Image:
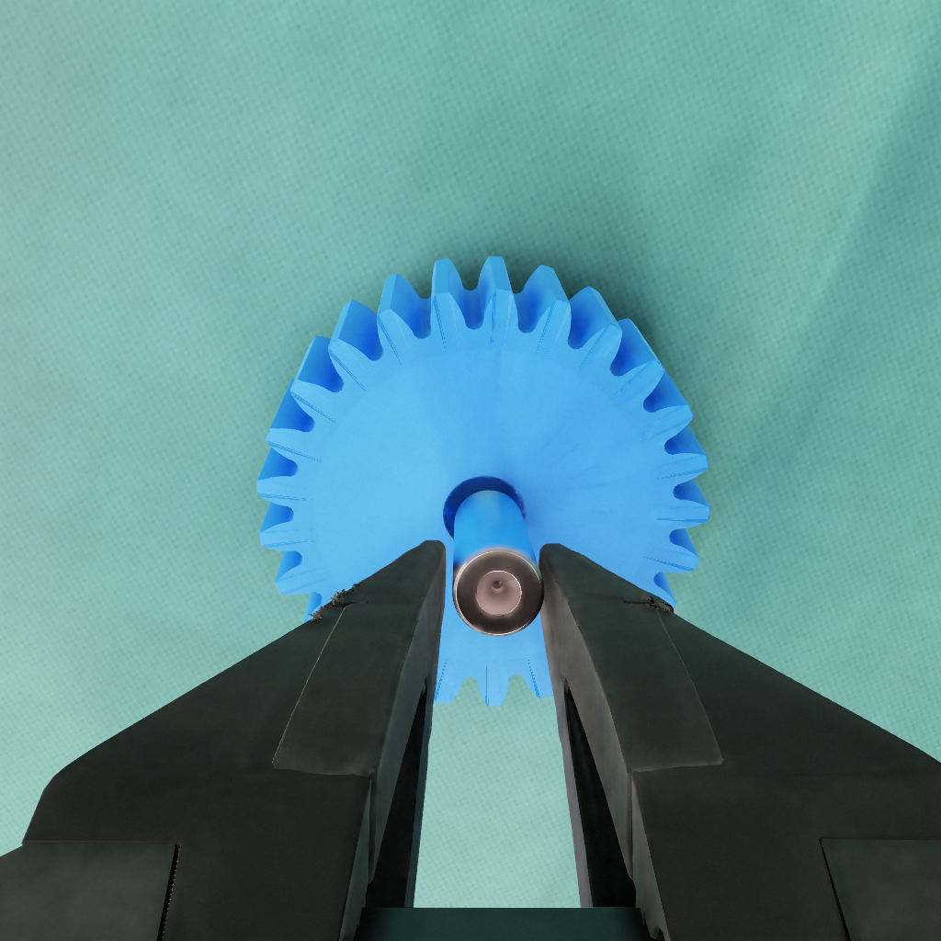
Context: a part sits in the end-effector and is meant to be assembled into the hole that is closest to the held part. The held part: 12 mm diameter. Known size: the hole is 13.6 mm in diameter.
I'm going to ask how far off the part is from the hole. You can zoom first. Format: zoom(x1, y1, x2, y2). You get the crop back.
zoom(330, 450, 660, 780)
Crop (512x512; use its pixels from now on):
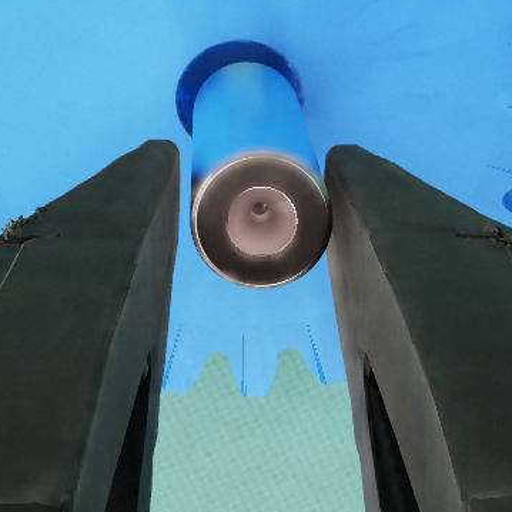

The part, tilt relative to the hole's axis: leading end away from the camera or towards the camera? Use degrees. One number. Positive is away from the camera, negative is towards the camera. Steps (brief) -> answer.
If it were straight, the part would be seen about 24° from end-on
It's seen about 10° from end-on
Its back end leans 24 - 10 = 14° towards the camera, so its leading end points away from the camera
=> 14

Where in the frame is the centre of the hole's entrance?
(239, 99)

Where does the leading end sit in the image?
(246, 114)

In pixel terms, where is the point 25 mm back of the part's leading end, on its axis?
(252, 159)

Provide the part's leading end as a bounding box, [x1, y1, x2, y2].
[193, 61, 299, 165]

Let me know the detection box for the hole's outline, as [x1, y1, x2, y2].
[180, 44, 298, 152]

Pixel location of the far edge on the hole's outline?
(244, 152)

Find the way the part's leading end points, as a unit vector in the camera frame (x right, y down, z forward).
[-0.01, -0.13, 0.99]

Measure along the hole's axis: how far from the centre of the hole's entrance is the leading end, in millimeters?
4.1 mm

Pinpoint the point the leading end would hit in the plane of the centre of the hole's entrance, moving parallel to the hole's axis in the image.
(245, 99)

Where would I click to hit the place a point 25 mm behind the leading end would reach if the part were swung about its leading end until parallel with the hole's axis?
(256, 218)

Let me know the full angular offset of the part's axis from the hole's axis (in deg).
14
